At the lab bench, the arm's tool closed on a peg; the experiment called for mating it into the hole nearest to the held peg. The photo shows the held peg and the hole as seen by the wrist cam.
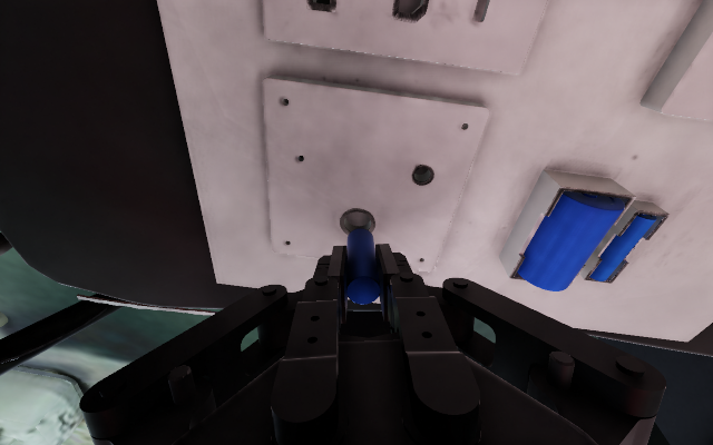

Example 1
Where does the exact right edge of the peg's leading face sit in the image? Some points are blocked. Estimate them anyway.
[373, 240]

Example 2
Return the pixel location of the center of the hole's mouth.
[357, 223]

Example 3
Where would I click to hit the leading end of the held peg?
[360, 239]

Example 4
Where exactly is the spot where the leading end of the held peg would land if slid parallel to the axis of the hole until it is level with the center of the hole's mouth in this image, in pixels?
[361, 229]

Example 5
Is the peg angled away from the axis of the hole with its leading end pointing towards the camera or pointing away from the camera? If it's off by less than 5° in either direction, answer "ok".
Away

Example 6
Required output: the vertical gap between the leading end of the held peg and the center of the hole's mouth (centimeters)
1.07

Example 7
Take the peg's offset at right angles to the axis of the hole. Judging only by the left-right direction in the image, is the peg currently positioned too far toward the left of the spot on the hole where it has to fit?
No

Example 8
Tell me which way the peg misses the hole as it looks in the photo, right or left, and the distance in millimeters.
Right, 2.6 millimeters

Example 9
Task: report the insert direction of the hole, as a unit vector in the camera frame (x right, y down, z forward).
[0.06, -0.57, 0.82]

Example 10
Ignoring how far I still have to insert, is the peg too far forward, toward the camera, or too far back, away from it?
It's too far back.

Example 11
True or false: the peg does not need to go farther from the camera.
True

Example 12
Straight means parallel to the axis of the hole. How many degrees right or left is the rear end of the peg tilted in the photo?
3.7° right.

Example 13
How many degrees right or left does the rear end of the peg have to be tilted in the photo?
3.7° left.
